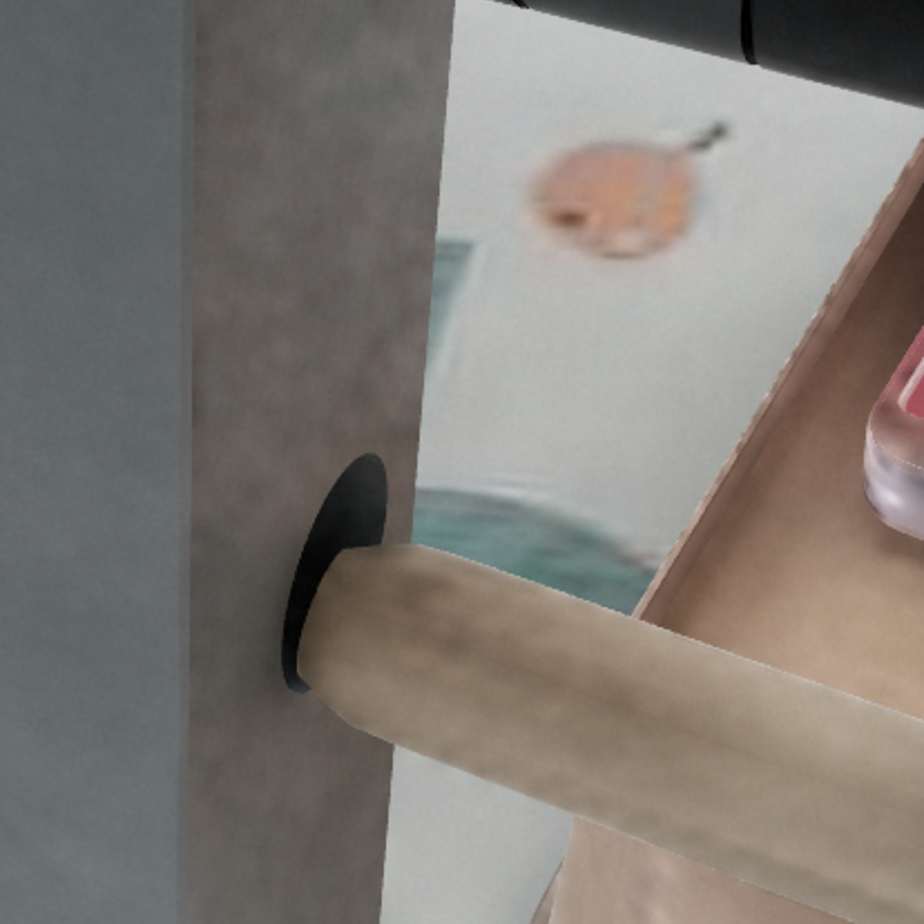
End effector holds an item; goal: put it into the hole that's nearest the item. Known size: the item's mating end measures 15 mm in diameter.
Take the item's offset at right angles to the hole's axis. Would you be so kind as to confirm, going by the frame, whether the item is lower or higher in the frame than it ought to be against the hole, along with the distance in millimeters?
Lower, 3 mm
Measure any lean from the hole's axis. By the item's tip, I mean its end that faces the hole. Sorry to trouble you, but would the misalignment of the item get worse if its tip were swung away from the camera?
No
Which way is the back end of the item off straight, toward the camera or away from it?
Away from the camera, by 4.6°.
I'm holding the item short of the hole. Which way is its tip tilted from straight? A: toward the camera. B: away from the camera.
A
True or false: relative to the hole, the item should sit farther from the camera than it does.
True
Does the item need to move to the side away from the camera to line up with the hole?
Yes
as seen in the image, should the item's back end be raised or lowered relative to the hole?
it should be raised.
